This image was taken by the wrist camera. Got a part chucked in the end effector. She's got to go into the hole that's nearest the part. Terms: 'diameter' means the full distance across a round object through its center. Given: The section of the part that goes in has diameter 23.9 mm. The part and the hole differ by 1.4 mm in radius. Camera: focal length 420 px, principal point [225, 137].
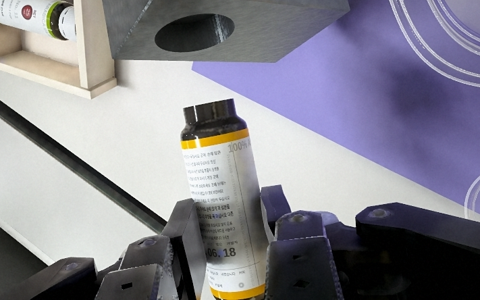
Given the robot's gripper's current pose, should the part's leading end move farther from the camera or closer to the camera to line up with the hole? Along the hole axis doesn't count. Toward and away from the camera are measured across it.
Closer
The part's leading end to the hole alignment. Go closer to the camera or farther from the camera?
Closer
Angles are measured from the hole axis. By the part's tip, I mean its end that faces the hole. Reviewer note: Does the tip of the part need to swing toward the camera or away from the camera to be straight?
The tip needs to swing 15° away from the camera.
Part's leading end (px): [208, 103]
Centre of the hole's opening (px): [195, 34]
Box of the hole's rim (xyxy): [154, 13, 234, 52]
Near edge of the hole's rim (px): [191, 15]
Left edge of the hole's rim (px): [155, 42]
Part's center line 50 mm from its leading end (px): [235, 240]
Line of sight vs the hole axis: 65 degrees
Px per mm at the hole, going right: 3.0
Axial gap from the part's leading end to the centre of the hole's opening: 20.0 mm
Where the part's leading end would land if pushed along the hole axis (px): [196, 50]
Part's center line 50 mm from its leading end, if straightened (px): [238, 247]
